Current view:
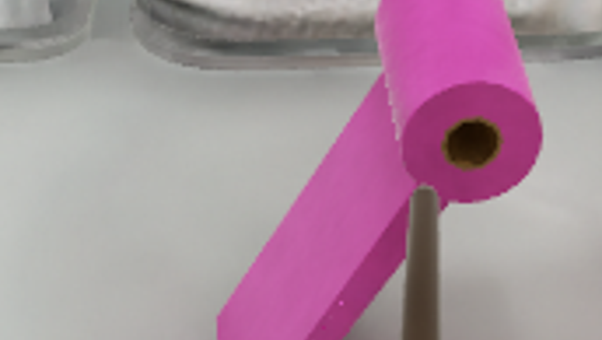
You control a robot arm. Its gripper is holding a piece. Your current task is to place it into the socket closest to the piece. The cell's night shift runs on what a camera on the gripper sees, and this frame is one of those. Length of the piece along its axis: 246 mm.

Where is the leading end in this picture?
(424, 194)
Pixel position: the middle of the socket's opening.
(472, 143)
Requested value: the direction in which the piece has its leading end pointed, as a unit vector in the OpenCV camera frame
[0.05, -0.49, 0.87]
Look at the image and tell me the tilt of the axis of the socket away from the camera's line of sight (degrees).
33°
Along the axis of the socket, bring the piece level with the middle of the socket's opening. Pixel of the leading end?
(416, 156)
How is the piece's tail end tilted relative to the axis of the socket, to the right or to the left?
Left
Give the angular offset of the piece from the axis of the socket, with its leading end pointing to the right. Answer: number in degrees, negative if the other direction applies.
5
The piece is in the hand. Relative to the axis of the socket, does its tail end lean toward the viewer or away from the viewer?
Toward
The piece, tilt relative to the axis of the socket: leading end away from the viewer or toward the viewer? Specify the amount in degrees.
Away, 11°
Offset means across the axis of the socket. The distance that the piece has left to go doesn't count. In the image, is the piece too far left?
Yes
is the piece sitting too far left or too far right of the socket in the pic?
too far left
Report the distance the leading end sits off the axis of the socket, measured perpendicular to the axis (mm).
8.5 mm
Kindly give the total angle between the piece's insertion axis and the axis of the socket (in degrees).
13°
